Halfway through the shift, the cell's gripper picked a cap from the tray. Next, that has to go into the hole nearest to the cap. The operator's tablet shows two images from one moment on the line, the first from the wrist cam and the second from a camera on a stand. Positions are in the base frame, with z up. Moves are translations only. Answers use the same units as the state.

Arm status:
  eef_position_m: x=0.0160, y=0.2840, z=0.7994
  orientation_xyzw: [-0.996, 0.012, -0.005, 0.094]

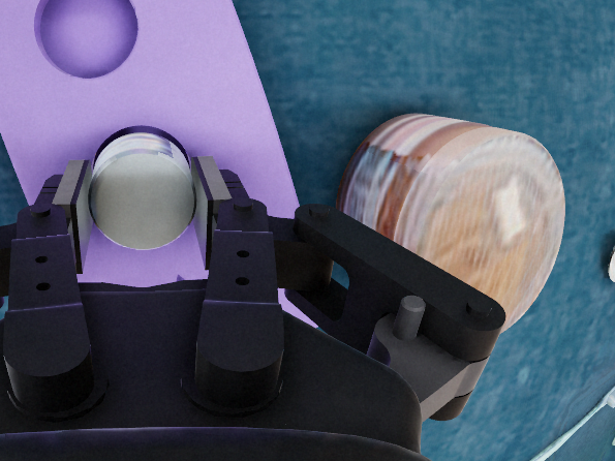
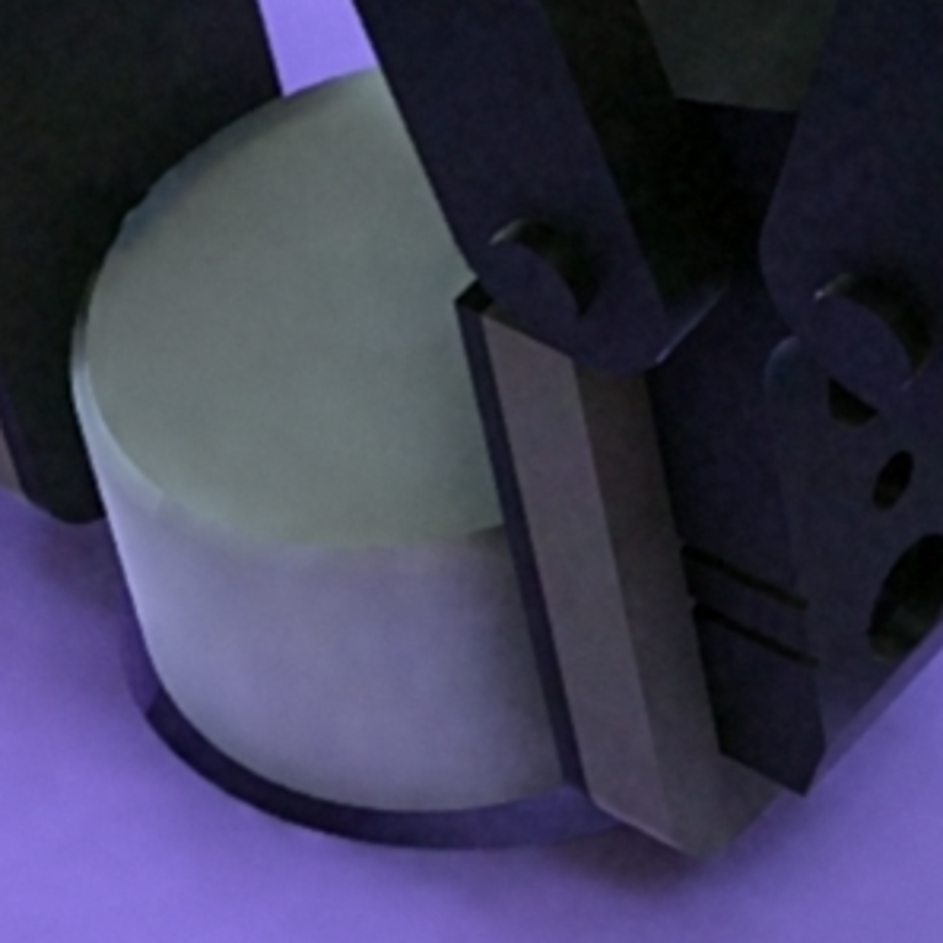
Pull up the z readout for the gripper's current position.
0.7994
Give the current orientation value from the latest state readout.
[-0.996, 0.012, -0.005, 0.094]
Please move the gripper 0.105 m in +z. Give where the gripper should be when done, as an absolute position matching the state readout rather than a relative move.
x=0.0160, y=0.2840, z=0.9044
